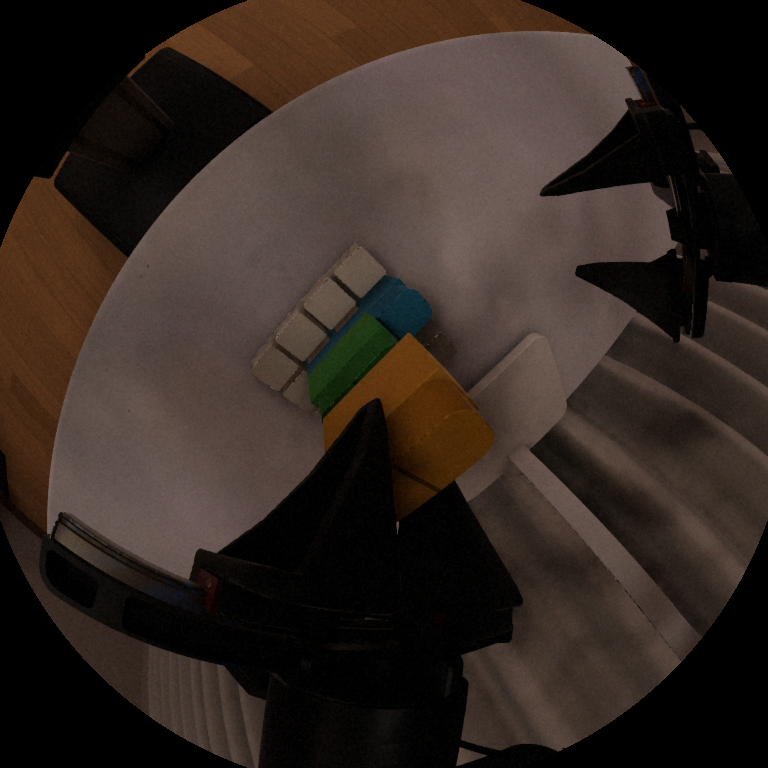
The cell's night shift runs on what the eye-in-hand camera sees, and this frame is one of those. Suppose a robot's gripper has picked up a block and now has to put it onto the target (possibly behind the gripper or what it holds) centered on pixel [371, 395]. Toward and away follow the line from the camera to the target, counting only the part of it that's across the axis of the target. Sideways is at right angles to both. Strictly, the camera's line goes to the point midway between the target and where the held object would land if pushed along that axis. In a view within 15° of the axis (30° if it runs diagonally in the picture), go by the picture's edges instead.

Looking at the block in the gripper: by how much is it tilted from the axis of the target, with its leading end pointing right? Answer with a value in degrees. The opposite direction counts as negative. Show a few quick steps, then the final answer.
Leading end at [383, 394]
50 mm back along its center line: [412, 464]
If it were straight, that would be at [424, 458]
The difference has a component of 13.9 px left
At about 2.78 px/mm, that's 13.9 / 2.78 = 5.0 mm
Its tail end leans asin(5.0 / 50) = 6° that way, so its leading end points right
=> 6
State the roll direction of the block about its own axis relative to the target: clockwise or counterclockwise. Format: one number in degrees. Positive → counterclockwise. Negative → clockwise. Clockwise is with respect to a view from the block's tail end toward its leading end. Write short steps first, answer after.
Across its leading end, its midline runs from [343, 433] to [428, 351]
Matched to the target, that would run from [342, 432] to [429, 352]
So it's rolled about 1° counterclockwise
=> 1
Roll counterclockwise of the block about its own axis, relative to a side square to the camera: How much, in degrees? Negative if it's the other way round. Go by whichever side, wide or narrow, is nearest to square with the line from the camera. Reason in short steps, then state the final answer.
Across its leading end, its midline runs from [343, 433] to [428, 351]
Square to the camera, that would run from [327, 416] to [439, 371]
So it's rolled about 26° counterclockwise
=> 26
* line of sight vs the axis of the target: 32°
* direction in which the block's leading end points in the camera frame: [-0.20, -0.48, 0.85]
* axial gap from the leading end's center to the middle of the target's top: 6.8 mm
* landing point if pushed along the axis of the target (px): [380, 388]
